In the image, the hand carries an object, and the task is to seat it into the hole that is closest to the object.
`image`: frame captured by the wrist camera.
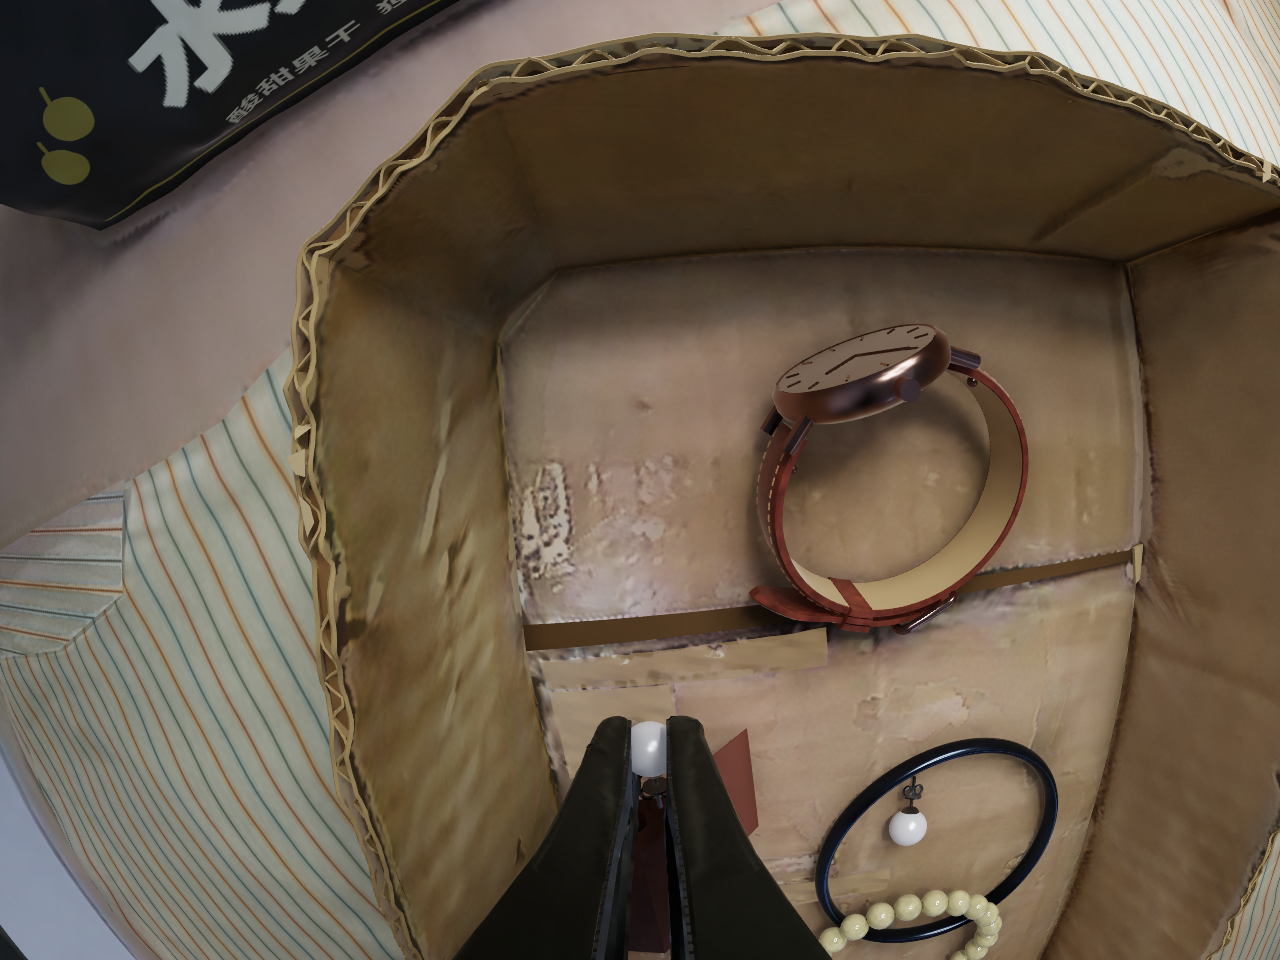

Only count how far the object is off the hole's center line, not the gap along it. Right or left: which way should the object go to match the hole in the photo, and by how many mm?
Left, 7 mm
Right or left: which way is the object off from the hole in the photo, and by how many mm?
Right, 7 mm
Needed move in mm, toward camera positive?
-2 mm
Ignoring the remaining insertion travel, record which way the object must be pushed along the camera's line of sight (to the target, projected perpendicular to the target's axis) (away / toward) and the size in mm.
Away, 2 mm
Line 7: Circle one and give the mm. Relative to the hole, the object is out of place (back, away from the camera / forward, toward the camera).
Forward, toward the camera, 2 mm
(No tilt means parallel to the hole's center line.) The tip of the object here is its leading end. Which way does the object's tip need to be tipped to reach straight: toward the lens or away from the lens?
Toward the lens, by 5.6°.
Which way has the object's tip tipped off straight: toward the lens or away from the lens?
Away from the lens, by 5.6°.
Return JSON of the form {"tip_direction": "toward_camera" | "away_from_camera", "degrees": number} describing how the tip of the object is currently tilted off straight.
{"tip_direction": "away_from_camera", "degrees": 5.6}
